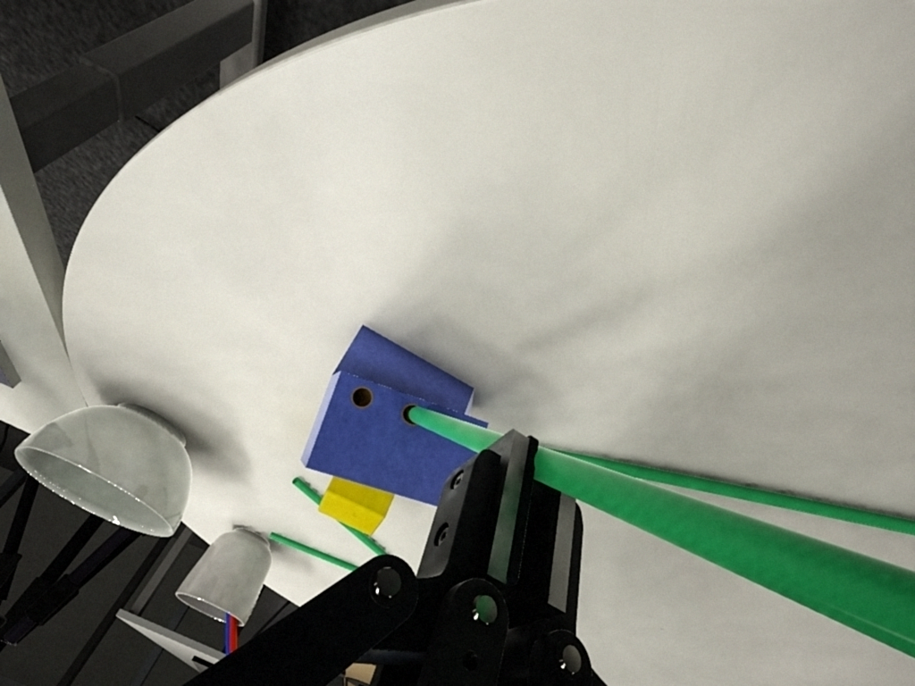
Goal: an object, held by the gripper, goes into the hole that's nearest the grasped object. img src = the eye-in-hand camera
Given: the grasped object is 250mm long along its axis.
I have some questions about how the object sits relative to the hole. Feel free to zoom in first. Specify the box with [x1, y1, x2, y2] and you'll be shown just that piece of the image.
[350, 360, 450, 460]
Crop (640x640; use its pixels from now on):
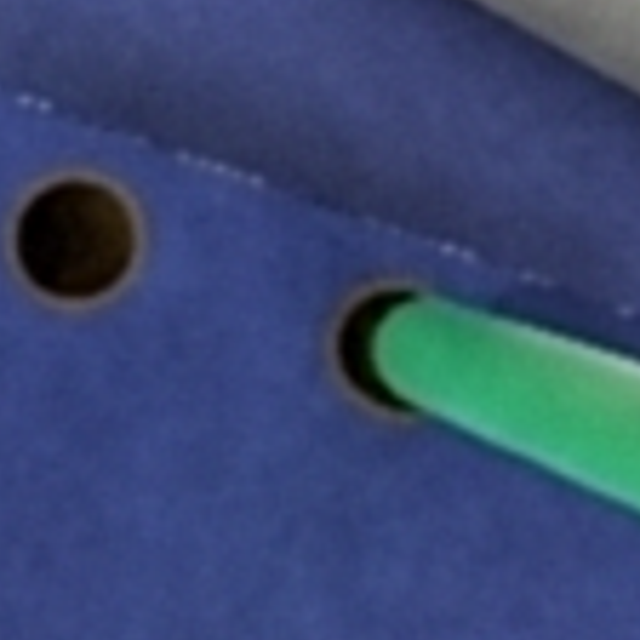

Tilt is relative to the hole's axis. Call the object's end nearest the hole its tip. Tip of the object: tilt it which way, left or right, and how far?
1.8° to the left

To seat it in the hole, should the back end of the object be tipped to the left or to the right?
right

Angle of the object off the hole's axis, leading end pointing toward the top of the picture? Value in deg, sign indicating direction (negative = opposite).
+4.6

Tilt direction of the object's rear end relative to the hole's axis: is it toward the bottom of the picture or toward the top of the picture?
Down

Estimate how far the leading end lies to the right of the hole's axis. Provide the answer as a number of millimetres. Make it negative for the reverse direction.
0

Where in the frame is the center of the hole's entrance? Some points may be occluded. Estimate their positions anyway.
[401, 350]

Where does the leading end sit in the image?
[430, 351]

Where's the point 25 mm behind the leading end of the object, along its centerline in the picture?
[511, 384]

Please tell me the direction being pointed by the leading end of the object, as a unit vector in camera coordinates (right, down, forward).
[-0.30, 0.04, 0.95]

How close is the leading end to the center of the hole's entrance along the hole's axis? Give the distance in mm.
Can't tell exactly when looking along the axis: probably 5 to 33 mm. A side view would settle it.

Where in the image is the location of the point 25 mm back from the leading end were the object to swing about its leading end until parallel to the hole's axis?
[523, 355]

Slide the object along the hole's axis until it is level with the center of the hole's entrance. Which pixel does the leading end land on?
[399, 350]
